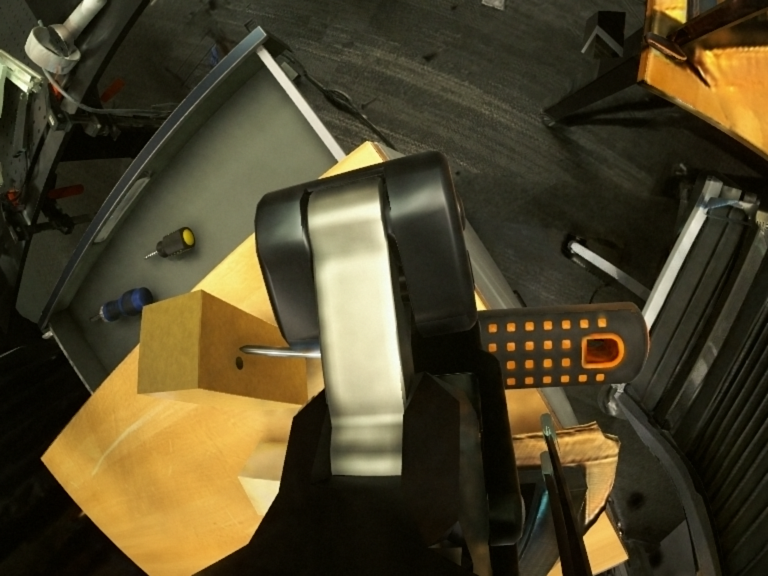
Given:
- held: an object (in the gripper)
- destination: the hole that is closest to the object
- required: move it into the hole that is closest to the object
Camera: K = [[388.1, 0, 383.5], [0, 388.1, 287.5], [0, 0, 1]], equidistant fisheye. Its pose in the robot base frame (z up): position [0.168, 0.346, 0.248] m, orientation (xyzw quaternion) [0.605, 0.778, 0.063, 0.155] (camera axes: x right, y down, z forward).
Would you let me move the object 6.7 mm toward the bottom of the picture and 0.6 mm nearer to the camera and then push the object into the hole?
Not yet. Swing the object's rear end 9° toward the top of the picture and 7° further from the camera, pivoting on its leading end. Then make that move, and guide it straight in.
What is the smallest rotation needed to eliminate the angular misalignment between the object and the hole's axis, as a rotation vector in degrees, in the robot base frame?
[-8, -4, 6]
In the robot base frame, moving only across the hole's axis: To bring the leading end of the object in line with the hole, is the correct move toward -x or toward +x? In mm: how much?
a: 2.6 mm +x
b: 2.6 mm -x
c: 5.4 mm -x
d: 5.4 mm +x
d
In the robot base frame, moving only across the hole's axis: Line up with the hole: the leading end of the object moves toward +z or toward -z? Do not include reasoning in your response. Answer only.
+z
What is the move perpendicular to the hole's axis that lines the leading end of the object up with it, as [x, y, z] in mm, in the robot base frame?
[5.4, 2.9, 3.0]
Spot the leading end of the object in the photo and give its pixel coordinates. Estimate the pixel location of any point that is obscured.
x=240, y=349
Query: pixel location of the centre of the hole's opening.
x=239, y=363
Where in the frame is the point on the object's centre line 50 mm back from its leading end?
x=327, y=350
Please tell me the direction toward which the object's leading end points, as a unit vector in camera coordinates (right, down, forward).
[-0.93, 0.07, 0.36]
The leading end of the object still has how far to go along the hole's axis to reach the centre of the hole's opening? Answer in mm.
1.5 mm
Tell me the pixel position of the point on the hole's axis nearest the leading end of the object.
x=241, y=362
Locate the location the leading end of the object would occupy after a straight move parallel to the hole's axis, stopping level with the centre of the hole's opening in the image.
x=237, y=349
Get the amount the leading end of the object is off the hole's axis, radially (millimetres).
6.8 mm
